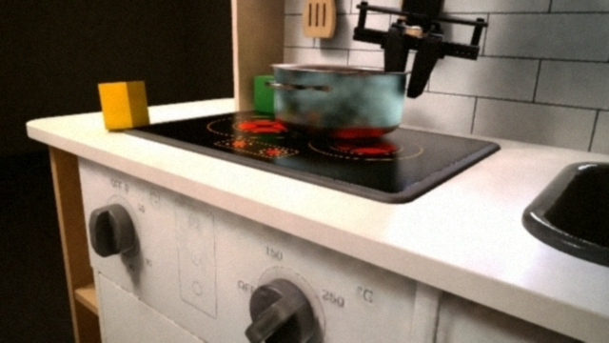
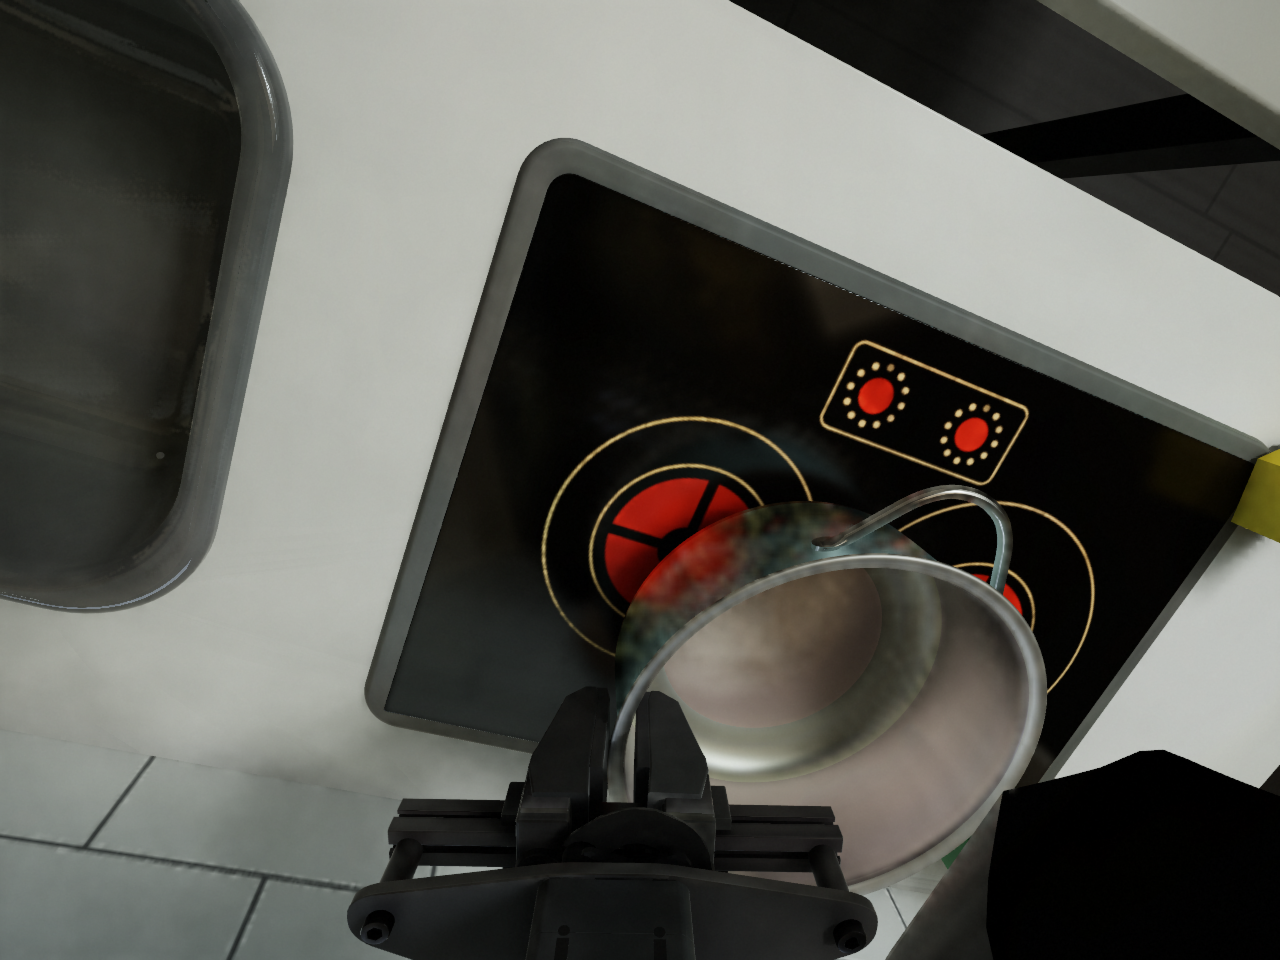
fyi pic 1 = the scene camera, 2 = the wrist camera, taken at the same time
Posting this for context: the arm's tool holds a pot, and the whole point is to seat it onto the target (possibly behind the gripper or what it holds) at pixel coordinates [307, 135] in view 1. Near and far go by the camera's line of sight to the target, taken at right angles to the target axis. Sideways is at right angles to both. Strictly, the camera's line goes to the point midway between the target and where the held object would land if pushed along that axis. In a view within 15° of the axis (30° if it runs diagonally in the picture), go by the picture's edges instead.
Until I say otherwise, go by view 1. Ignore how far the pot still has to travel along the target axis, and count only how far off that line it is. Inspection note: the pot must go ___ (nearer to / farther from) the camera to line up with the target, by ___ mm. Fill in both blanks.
Nearer to, 9.0 mm
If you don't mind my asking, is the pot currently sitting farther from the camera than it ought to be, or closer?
farther
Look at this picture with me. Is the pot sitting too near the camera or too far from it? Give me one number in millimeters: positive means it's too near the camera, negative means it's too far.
-9.0 mm
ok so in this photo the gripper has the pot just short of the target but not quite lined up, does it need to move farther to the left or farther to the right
farther to the left
